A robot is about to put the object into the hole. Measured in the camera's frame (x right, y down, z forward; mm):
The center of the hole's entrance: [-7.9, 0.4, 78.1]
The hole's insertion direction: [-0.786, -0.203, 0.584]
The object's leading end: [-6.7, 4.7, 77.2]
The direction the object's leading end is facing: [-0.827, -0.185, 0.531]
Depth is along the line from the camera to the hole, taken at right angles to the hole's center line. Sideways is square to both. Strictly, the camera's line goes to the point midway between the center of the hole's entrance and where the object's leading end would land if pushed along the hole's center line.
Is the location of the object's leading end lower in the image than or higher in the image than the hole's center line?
Lower

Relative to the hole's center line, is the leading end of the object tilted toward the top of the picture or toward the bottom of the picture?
Down

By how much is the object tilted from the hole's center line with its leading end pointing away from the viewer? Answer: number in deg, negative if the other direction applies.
-3
